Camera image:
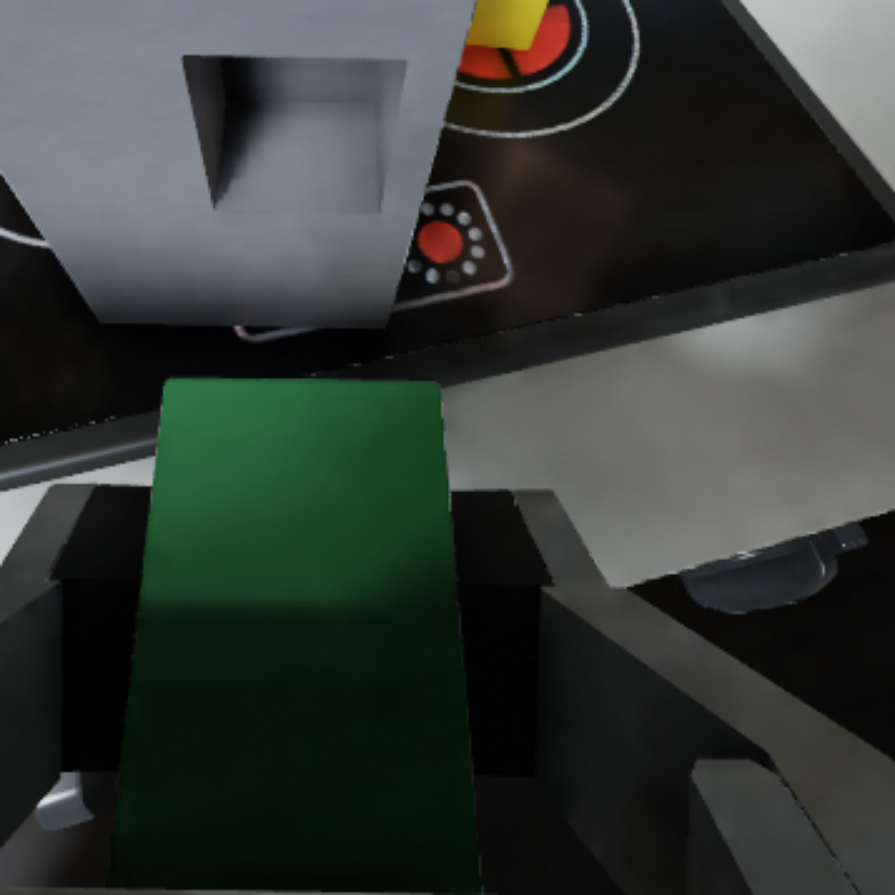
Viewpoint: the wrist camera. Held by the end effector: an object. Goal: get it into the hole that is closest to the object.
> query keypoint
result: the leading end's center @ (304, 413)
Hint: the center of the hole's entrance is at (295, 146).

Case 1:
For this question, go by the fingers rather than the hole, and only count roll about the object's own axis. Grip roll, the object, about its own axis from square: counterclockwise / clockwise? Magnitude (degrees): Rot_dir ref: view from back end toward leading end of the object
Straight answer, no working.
counterclockwise, 1°
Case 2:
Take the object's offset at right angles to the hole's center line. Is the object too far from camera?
Yes
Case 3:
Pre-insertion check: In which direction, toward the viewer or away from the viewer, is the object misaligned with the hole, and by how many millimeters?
Away from the viewer, 4.8 mm
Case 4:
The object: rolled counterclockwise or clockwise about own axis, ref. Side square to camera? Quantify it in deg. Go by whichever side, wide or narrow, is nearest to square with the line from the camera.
counterclockwise, 1°
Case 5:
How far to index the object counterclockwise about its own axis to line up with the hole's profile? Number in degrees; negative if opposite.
0
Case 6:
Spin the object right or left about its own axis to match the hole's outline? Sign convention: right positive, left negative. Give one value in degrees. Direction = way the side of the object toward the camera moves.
0
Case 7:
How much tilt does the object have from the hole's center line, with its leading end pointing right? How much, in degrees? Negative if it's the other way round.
0
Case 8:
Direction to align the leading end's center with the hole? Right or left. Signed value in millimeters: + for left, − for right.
+2.1
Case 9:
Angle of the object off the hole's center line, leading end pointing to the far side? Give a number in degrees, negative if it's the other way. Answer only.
-4
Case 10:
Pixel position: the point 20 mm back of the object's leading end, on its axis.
(300, 625)
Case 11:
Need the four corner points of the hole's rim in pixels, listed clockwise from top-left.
(180, 55), (408, 59), (379, 213), (213, 210)
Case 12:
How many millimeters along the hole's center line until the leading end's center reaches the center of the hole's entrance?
33.8 mm
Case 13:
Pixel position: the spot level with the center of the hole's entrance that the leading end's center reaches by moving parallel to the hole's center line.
(309, 164)
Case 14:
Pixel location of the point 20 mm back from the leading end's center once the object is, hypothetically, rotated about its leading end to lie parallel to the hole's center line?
(299, 626)
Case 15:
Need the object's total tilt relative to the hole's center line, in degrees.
4°
